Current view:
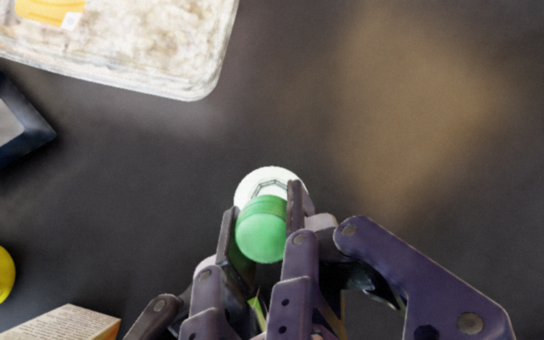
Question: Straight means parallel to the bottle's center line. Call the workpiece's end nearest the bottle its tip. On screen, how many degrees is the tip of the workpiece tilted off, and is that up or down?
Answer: 25°, up
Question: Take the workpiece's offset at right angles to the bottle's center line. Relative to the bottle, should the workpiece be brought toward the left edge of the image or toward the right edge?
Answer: It should be brought toward the right edge.
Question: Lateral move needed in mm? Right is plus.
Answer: 2 mm
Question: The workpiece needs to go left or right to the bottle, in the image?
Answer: Right
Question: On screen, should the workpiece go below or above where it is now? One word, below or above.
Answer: above
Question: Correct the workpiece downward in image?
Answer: No
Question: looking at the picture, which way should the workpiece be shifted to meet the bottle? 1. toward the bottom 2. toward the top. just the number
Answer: 2
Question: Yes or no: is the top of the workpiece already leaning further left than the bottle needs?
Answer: yes
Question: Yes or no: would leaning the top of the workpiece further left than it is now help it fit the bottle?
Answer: no
